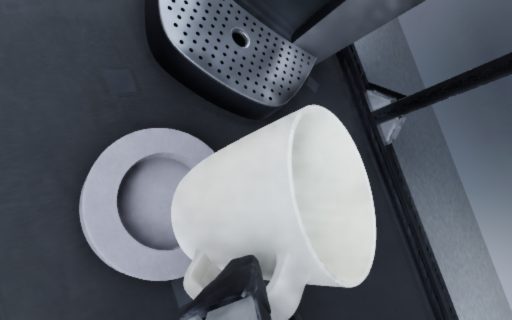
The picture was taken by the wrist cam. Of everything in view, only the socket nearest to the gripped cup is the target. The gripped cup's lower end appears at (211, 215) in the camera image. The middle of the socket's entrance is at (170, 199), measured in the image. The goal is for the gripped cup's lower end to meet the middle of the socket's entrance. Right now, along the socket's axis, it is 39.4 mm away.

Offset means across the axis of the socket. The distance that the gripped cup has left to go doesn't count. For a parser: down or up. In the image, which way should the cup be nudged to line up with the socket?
up

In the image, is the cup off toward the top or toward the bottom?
Bottom

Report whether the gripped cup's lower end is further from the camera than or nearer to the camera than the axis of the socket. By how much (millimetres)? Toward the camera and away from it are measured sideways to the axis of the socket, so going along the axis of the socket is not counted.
Further, 8 mm

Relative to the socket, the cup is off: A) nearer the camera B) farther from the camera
B

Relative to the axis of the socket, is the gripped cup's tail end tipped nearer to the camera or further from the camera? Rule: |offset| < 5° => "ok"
Further

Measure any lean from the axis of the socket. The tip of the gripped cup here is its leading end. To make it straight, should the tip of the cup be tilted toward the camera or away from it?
The tip should be tilted 15° away from the camera.

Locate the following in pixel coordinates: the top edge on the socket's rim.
(157, 153)

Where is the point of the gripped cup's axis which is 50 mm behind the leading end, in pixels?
(274, 202)

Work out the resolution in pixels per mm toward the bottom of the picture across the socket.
1.4

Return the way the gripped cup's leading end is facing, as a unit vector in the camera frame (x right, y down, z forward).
[-0.76, 0.25, 0.61]

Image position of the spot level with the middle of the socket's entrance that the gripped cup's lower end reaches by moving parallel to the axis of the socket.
(187, 220)

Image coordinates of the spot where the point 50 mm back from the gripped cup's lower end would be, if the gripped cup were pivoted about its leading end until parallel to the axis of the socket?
(256, 205)
